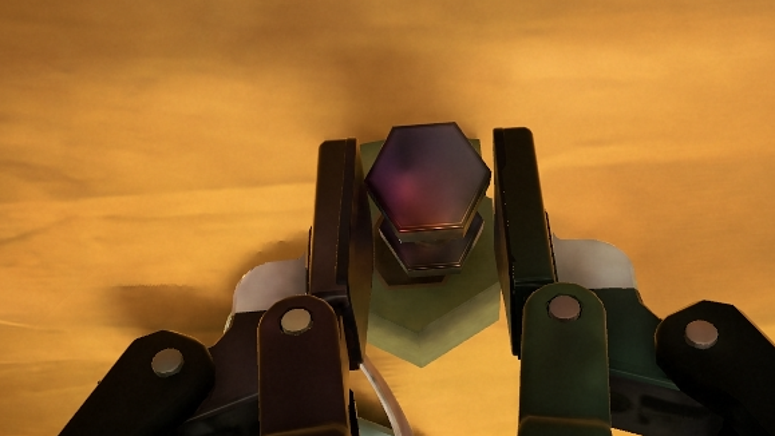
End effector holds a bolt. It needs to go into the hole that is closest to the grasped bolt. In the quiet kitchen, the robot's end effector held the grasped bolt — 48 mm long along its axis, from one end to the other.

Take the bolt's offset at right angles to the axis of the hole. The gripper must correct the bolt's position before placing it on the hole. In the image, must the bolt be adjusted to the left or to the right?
To the left
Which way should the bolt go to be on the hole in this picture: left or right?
left
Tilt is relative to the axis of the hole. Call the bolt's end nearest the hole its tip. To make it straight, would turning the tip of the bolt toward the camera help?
Yes
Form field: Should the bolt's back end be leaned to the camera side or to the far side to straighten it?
The back end should be leaned 18° to the far side.
